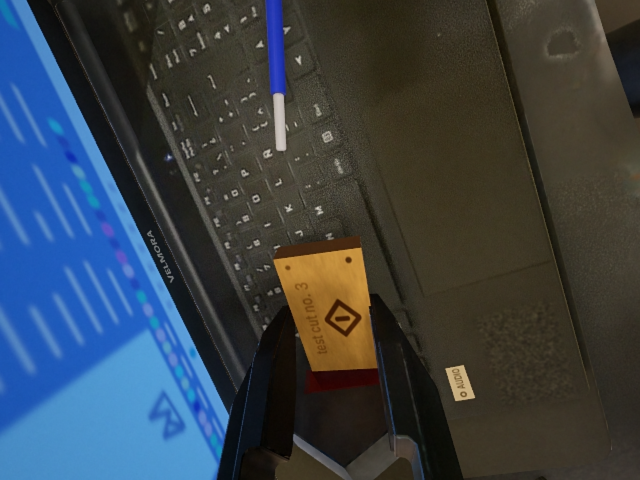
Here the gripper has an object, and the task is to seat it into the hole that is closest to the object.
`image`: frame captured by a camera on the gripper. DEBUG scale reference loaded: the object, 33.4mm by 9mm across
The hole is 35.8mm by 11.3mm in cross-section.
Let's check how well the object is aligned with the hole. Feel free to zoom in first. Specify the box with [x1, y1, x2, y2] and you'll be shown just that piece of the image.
[210, 190, 440, 420]
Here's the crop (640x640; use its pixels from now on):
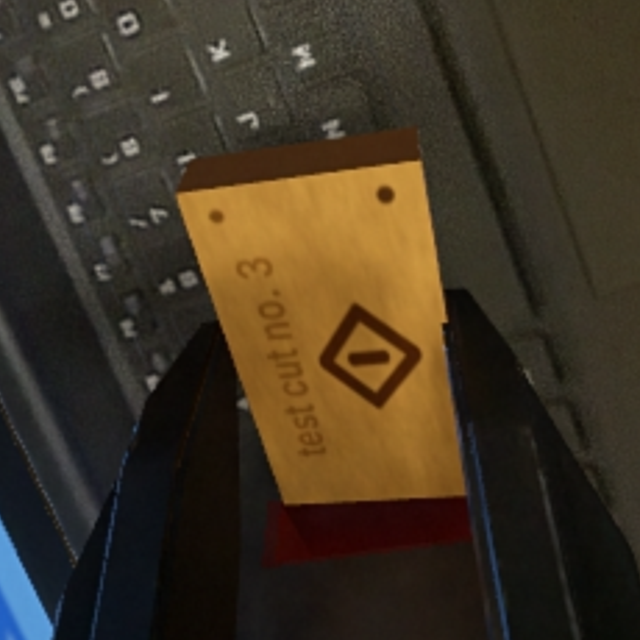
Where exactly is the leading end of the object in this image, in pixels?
[377, 477]
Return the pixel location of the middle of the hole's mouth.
[369, 519]
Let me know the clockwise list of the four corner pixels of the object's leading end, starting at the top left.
[290, 462], [469, 449], [475, 495], [285, 506]
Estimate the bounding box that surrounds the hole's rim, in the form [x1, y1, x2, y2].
[275, 476, 470, 562]
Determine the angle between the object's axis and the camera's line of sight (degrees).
36°
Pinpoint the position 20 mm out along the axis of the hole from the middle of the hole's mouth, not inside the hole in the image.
[335, 452]
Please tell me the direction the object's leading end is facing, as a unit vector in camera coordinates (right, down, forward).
[0.21, 0.85, 0.48]
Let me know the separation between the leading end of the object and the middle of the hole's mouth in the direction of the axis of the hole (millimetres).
7.5 mm
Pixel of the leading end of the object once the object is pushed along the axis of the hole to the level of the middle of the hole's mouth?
[389, 501]
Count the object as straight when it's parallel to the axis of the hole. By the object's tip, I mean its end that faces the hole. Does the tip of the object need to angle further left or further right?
Further right
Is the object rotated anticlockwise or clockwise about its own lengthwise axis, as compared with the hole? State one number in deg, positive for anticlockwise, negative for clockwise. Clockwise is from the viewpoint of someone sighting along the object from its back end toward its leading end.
0
